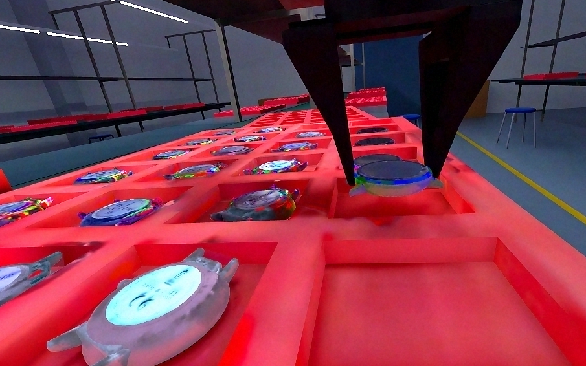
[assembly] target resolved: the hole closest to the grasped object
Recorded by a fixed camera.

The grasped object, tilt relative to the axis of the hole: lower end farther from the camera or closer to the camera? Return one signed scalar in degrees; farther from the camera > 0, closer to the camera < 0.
-1
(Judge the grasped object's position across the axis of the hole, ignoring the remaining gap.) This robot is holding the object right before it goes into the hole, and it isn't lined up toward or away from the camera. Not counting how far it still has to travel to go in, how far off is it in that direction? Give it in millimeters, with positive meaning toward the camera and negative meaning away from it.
-3 mm
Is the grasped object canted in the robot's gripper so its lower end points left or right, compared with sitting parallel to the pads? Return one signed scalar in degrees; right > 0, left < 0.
-2
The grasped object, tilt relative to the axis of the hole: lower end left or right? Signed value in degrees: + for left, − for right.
0
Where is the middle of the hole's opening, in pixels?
(392, 192)
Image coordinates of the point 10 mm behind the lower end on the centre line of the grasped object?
(391, 170)
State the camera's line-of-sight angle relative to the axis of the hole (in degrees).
68
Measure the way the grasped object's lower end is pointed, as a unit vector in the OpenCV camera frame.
[0.08, 0.94, 0.33]
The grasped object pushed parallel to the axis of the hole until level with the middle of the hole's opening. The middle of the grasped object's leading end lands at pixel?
(391, 190)
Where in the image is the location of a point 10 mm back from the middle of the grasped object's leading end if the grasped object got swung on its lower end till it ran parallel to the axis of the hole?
(391, 170)
